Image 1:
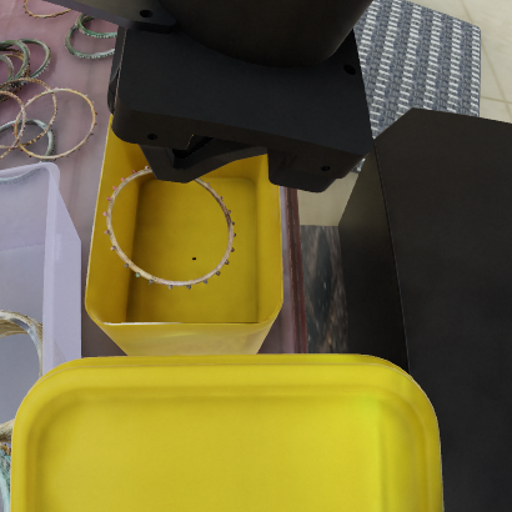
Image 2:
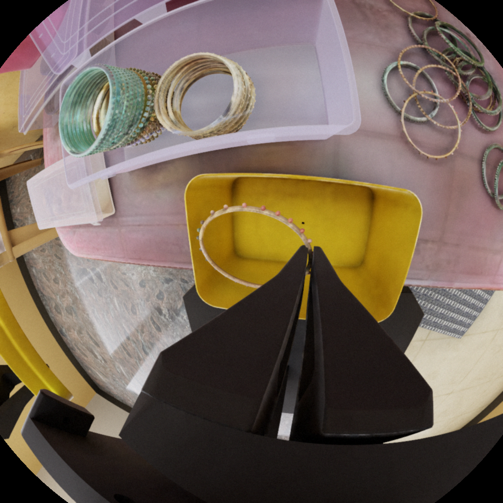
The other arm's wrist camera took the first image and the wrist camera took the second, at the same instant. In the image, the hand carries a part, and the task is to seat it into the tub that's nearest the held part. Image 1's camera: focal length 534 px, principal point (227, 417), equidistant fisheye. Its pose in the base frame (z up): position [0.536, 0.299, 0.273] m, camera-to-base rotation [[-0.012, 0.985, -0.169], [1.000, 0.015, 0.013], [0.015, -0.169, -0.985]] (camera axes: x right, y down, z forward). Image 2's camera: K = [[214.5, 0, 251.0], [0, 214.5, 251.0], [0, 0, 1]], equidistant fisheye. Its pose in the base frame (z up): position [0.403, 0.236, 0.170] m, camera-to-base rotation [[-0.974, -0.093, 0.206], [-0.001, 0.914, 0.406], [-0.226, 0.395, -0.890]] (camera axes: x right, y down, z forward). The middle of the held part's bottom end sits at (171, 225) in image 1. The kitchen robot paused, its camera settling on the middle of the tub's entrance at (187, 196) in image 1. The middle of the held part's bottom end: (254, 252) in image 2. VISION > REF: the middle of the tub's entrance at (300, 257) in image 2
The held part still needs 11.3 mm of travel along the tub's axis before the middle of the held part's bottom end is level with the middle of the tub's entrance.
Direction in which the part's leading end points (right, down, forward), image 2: [0.25, -0.72, 0.64]
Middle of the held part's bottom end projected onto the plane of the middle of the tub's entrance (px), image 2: (258, 244)
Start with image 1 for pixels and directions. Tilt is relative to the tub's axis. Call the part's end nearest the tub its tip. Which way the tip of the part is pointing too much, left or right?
It points too much to the left.
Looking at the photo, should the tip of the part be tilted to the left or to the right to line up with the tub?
To the right.
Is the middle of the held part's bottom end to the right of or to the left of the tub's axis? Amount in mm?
8.6 mm left
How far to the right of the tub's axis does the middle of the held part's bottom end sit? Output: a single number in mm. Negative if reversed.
-8.6
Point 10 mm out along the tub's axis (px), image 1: (186, 183)
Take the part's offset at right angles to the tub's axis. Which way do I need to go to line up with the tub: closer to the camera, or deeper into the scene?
Deeper into the scene.
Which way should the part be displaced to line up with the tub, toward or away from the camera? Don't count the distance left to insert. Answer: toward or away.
away
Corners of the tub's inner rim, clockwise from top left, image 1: (114, 101), (273, 100), (280, 325), (85, 324)
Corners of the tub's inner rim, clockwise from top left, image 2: (185, 177), (424, 195), (386, 322), (199, 302)
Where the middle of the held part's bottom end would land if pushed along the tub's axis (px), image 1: (173, 238)
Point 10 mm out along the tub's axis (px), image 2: (300, 266)
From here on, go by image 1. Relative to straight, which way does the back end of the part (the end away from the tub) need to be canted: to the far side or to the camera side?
Far side
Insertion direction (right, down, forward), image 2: [0.23, -0.40, 0.89]
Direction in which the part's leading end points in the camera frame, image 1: [-0.41, 0.11, 0.90]
